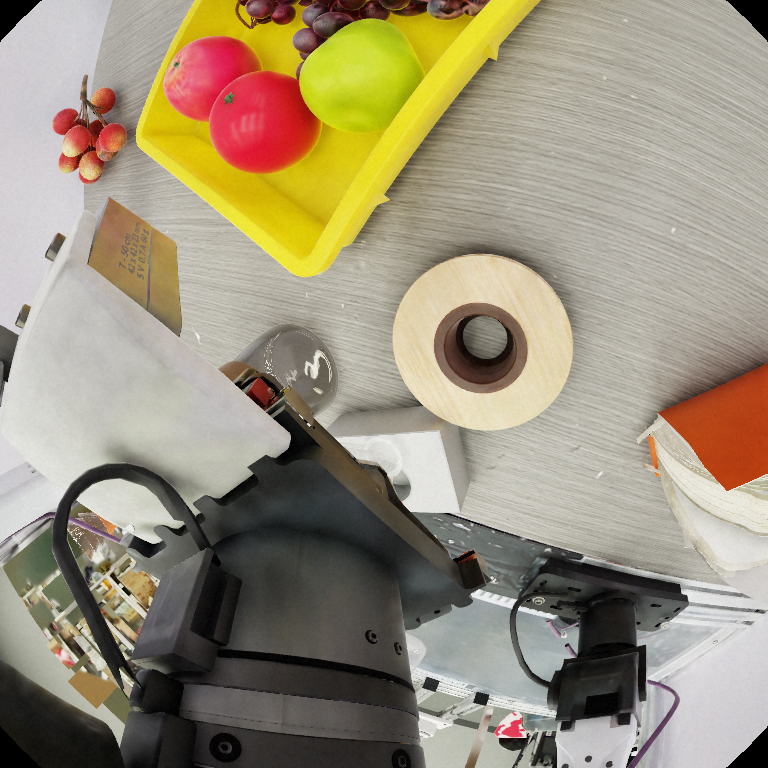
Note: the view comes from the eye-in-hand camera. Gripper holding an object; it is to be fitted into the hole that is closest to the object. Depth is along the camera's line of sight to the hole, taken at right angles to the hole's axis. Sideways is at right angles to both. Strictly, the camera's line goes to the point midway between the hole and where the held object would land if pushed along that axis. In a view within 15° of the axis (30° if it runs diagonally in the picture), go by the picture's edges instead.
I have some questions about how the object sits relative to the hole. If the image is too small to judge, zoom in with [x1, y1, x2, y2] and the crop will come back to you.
[310, 340, 490, 520]
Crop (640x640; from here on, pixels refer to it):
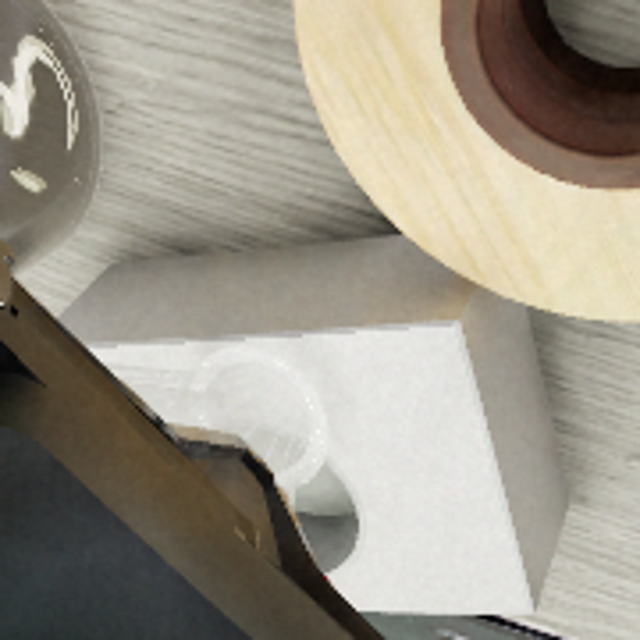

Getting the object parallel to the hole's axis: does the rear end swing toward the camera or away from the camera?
Away

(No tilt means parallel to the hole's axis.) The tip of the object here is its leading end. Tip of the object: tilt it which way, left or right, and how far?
10° to the left

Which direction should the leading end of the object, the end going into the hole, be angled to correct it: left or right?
left

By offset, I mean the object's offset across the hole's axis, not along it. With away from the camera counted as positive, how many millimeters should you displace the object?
30.8 mm

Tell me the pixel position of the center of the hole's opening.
(265, 506)

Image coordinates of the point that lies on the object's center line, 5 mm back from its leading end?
(247, 426)

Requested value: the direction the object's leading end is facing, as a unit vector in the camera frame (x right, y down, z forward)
[0.49, -0.26, 0.83]

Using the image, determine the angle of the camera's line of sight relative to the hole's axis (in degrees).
47

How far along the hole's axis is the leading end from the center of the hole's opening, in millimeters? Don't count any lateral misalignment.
8.1 mm

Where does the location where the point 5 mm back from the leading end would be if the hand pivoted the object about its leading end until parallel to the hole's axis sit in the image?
(250, 430)

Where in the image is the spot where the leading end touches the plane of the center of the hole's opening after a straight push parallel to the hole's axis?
(274, 395)
